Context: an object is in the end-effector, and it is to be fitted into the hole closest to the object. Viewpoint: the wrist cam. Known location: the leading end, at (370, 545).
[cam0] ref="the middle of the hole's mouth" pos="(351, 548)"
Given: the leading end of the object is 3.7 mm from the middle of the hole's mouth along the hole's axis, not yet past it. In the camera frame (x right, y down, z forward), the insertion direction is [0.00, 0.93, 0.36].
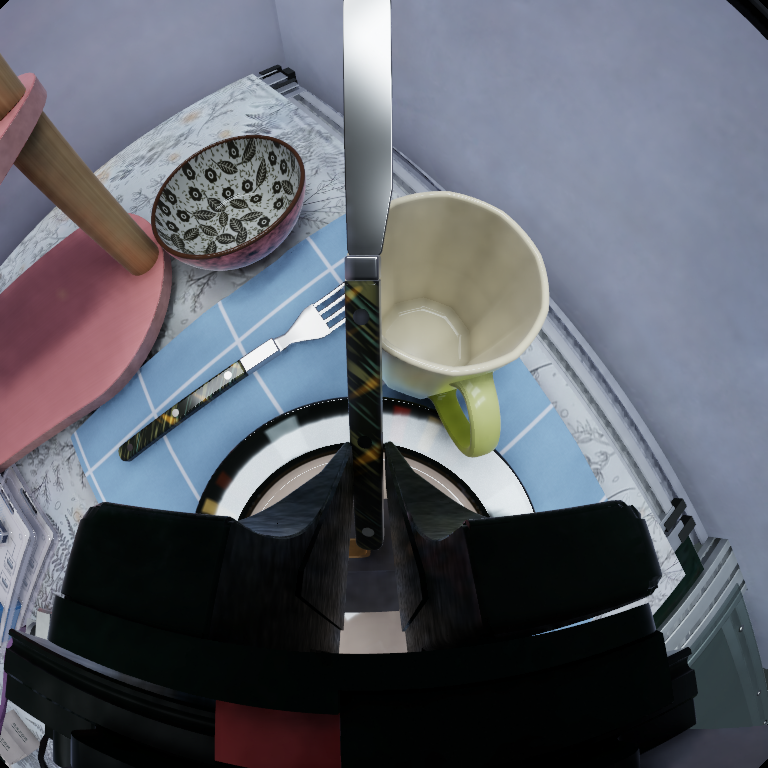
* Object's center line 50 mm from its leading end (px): (367, 456)
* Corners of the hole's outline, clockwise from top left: (336, 540), (366, 540), (366, 555), (335, 556)
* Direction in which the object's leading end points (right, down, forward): [0.00, 0.93, 0.37]
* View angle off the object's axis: 43 degrees
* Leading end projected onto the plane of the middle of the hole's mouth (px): (370, 550)

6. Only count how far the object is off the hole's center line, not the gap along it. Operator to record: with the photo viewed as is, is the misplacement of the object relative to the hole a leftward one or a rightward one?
Rightward

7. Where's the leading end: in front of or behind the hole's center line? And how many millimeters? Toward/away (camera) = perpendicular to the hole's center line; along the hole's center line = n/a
In front, 2.3 mm

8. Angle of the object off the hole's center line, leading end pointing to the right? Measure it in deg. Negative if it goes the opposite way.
1

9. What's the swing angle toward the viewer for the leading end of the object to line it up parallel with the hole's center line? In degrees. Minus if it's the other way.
1

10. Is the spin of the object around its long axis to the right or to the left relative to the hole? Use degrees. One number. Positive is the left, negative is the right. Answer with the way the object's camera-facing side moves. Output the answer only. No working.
10

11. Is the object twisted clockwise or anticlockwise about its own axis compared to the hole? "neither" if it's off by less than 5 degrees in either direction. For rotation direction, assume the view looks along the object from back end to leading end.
Clockwise

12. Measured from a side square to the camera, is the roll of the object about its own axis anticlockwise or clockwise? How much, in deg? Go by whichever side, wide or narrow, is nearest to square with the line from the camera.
Clockwise, 10 degrees
